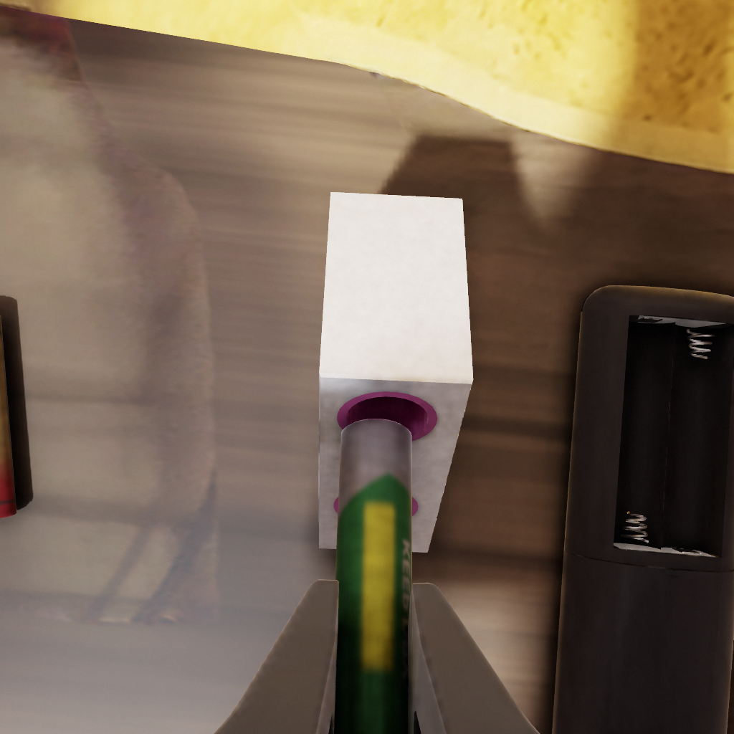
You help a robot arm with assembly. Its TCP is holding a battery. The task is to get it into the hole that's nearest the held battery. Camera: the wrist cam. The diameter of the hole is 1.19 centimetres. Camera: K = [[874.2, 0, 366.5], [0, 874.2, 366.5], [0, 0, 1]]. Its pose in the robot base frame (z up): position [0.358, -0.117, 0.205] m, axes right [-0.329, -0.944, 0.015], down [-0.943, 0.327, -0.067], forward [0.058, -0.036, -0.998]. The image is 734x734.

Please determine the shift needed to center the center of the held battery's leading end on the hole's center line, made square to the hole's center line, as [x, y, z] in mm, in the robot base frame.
[0.6, -1.8, 2.0]
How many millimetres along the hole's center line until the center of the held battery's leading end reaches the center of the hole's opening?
0.8 mm
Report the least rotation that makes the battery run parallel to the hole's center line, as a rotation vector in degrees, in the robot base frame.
[2, 5, 0]
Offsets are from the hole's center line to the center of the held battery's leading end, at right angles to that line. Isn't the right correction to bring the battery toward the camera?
Yes
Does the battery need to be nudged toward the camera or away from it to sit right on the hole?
Toward it
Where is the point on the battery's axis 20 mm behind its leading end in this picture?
x=373, y=566
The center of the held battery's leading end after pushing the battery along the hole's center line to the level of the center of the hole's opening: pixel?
x=376, y=427
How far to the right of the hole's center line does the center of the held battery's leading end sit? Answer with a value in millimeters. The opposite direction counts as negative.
-1.5
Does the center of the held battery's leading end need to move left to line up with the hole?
no
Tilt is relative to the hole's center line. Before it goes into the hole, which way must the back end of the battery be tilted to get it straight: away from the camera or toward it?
The back end must be tilted 5° toward the camera.
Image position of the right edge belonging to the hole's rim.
x=428, y=419
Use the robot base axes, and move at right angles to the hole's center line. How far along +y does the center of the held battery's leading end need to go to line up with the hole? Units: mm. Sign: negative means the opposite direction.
-1.8
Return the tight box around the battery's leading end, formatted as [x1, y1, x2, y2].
[341, 416, 411, 446]
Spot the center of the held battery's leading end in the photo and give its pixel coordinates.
x=376, y=431
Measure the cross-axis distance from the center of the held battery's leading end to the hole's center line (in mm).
2.8
